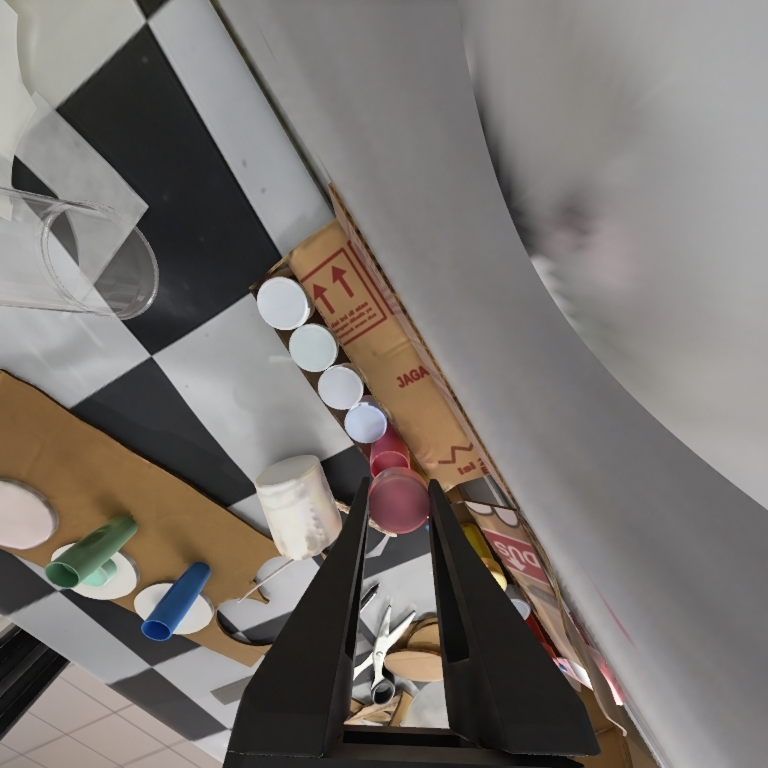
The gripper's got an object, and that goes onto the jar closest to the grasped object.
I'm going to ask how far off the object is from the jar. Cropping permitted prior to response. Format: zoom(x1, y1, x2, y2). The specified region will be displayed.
zoom(320, 380, 460, 520)
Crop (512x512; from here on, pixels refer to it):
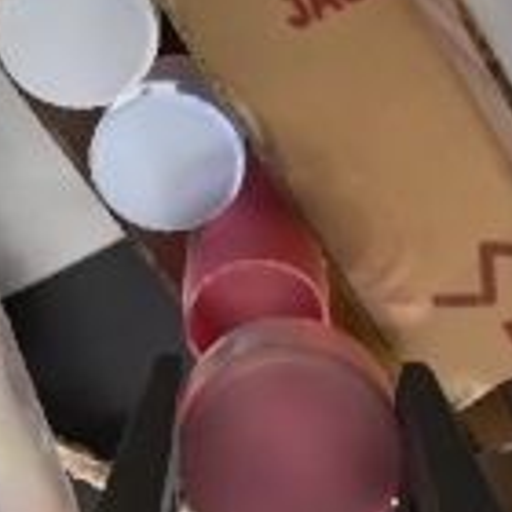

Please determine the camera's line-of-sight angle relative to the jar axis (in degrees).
35

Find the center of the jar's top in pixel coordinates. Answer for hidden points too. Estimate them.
[256, 324]

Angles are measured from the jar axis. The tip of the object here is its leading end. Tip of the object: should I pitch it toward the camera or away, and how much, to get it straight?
Toward, 11°

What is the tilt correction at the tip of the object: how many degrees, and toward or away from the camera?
11° toward the camera

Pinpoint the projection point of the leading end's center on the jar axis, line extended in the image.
[261, 443]

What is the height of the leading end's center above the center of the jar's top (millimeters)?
28.2

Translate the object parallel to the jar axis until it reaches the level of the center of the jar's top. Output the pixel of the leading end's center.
[278, 303]

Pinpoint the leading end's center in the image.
[287, 420]

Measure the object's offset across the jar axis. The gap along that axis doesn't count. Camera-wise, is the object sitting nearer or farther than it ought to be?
nearer

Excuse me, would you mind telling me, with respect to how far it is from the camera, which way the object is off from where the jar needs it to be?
Too near the camera

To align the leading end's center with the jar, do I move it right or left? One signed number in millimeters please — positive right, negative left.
-3.9

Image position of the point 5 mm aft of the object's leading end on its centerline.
[288, 439]
